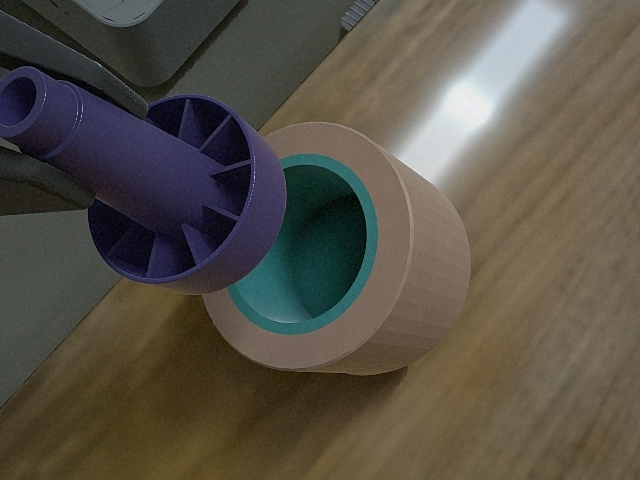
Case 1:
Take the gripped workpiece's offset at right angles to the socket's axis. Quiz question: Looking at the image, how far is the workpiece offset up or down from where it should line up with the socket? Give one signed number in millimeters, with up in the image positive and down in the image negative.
+1 mm

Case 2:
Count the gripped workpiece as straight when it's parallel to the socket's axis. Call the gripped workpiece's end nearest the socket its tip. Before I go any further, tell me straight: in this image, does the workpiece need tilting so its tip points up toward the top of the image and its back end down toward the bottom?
Yes

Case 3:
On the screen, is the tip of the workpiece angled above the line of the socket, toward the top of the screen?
No

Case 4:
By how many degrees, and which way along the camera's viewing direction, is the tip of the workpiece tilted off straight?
5° away from the camera

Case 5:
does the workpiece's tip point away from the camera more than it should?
yes
